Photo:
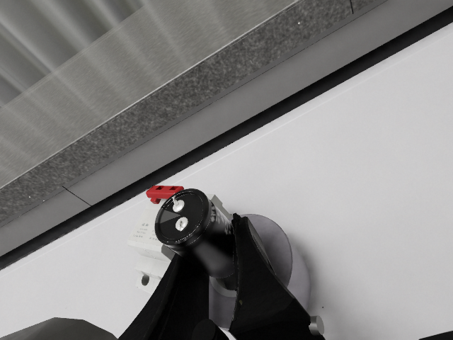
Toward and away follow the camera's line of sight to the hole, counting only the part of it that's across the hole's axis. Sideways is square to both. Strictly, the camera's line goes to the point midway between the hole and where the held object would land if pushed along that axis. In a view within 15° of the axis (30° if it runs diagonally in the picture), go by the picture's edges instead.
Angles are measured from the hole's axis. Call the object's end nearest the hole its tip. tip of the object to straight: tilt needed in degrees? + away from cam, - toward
-4°
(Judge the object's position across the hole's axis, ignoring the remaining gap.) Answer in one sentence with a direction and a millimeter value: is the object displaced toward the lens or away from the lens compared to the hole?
It is displaced 2.4 mm toward the lens.
